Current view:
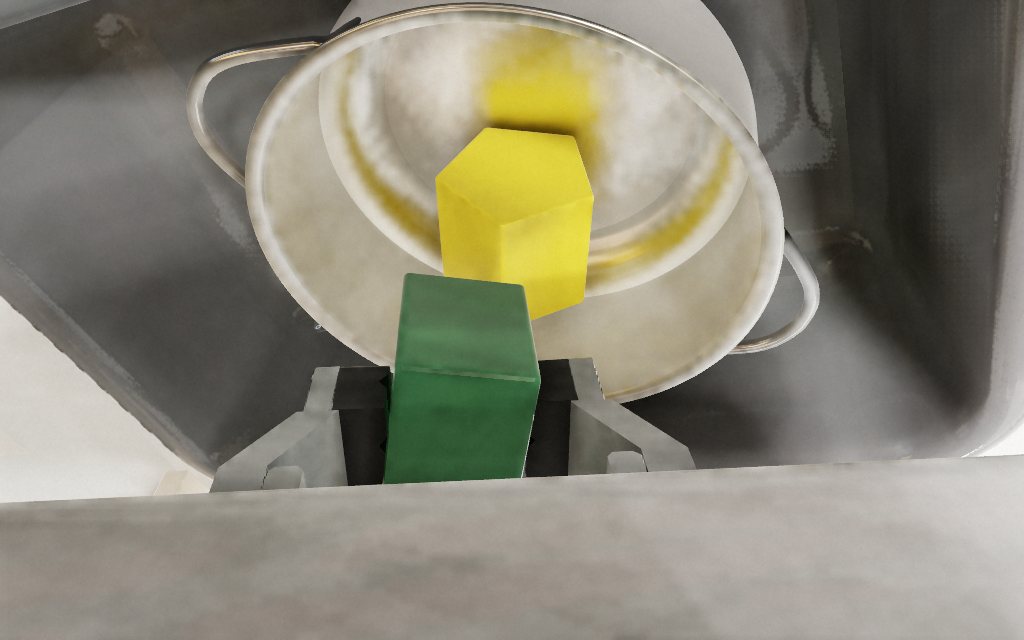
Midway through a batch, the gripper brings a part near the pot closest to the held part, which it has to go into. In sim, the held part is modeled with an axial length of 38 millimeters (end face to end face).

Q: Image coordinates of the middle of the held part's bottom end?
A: [455, 350]
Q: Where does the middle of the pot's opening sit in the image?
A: [506, 255]
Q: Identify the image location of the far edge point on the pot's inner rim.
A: [468, 394]
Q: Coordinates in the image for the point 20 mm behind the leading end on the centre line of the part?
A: [455, 401]
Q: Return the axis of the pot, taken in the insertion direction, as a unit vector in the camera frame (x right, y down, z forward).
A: [0.16, -0.74, 0.65]
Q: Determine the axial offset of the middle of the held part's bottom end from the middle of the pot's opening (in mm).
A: 20.9
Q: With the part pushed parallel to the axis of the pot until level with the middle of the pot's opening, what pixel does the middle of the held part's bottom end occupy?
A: [472, 284]
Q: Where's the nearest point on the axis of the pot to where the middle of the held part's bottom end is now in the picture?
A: [489, 323]
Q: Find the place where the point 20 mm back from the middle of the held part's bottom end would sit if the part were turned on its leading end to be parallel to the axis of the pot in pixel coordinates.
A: [435, 424]
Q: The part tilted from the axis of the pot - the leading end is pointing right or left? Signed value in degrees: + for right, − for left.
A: -8.4
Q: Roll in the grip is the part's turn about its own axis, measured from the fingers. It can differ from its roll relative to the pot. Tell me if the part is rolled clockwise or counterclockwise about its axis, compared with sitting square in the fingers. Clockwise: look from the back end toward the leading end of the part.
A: clockwise
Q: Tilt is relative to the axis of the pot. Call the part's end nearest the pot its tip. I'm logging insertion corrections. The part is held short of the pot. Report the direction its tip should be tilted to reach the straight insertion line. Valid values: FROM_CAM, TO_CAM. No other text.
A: TO_CAM
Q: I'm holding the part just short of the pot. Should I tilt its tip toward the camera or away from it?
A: Toward the camera.
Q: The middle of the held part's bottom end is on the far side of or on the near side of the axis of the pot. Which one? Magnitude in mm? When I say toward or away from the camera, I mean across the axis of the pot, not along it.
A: 12.3 mm to the far side
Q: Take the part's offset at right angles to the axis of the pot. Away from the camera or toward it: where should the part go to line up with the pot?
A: Toward it
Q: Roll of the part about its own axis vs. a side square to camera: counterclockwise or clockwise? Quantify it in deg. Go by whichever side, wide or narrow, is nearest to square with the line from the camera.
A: 7.5° clockwise
